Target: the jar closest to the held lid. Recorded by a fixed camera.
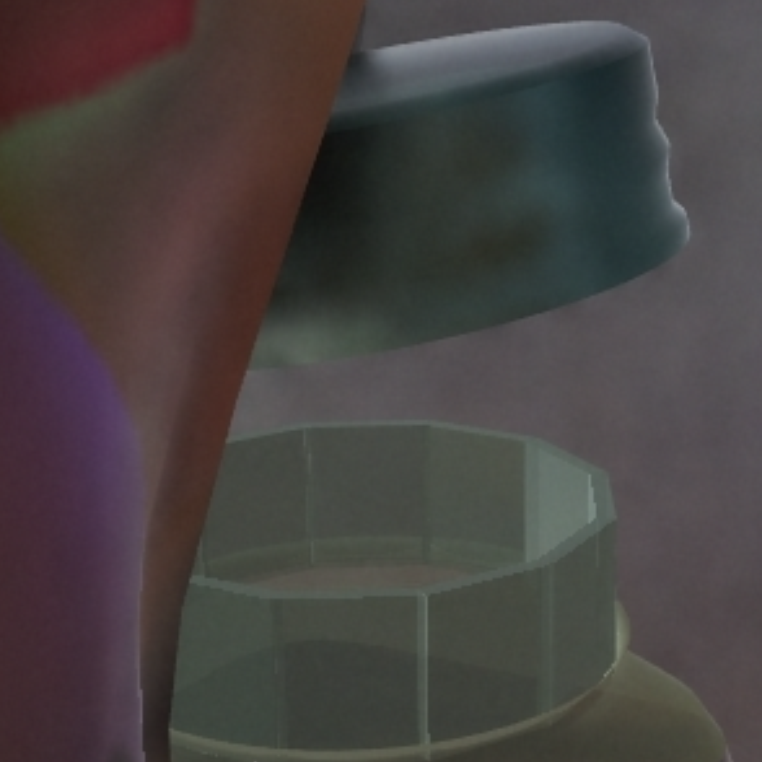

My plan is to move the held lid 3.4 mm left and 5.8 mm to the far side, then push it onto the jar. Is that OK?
Not yet. That move goes the wrong way. Swing the held lid's upper end 10.6° right and 3.7° to the near side, pivoting on its bottom. Shift the held lid 3.4 mm left and 5.8 mm to the near side. Then slide it straight on.

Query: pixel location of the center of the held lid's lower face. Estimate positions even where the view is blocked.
(399, 287)

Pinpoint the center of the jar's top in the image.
(359, 499)

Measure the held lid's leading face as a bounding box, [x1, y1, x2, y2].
[105, 213, 688, 376]

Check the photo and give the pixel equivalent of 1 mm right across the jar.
13.5

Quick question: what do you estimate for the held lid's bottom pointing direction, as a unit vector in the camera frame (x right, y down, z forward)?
[0.17, 0.96, 0.22]

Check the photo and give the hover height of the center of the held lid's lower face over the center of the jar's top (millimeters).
14.9

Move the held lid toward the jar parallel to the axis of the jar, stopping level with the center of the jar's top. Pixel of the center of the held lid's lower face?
(403, 472)
